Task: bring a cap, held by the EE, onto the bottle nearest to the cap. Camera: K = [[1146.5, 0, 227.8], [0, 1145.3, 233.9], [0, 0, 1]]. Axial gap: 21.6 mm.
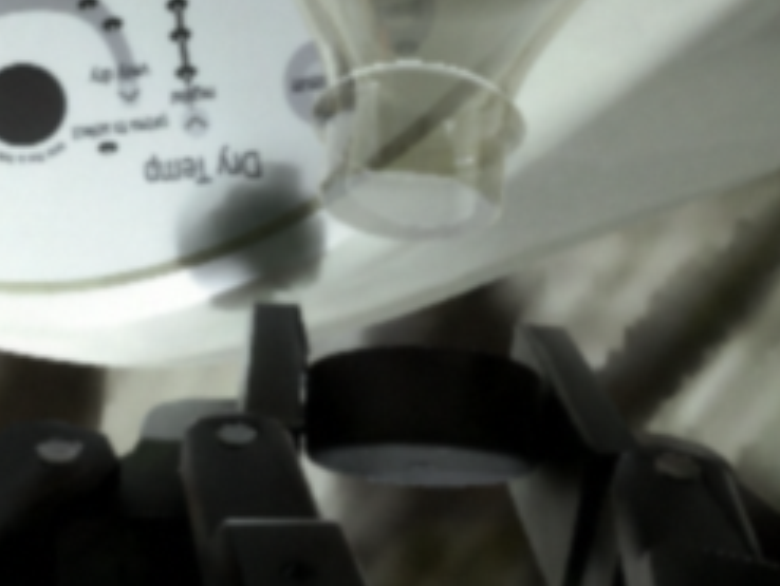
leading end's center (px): (421, 377)
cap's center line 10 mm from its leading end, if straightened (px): (414, 452)
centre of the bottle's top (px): (407, 209)

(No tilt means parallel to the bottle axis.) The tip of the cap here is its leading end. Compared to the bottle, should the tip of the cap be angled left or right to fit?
Right.

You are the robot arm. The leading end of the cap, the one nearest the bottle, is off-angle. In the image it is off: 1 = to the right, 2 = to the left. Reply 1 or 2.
2

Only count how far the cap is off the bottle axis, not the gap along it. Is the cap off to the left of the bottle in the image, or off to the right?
It's off to the right.
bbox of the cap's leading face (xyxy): [305, 344, 540, 404]

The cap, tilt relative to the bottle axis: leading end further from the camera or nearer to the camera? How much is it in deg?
nearer, 1 degree
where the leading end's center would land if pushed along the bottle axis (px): (434, 225)
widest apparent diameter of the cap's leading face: 235 px
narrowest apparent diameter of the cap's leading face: 60 px
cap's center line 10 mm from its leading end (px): (420, 453)

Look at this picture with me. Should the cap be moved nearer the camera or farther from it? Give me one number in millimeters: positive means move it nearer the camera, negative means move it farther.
+4.6 mm

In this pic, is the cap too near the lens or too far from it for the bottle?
Too far
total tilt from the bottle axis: 4 degrees
